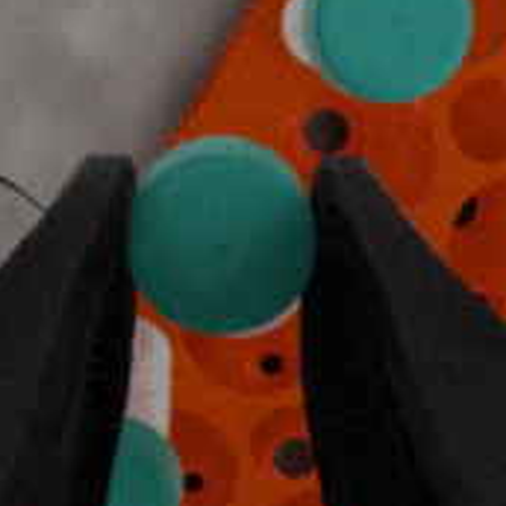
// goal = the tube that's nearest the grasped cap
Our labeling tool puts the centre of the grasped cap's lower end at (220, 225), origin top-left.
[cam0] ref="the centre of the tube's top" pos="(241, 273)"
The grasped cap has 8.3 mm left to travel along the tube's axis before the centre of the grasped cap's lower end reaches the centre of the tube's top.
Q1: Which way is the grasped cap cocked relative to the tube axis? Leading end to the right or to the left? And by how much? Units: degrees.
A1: right, 1°
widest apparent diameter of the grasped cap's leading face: 185 px
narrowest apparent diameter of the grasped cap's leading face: 176 px
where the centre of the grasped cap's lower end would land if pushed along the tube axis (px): (218, 212)
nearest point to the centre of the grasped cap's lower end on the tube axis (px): (245, 290)

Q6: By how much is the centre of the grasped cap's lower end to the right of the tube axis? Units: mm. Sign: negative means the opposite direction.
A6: -3.0

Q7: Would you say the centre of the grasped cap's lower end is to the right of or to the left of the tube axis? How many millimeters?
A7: left, 3.0 mm

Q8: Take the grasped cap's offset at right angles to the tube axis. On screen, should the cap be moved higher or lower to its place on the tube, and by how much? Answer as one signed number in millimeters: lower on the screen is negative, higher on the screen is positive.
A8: -7.8 mm
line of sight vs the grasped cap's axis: 13°
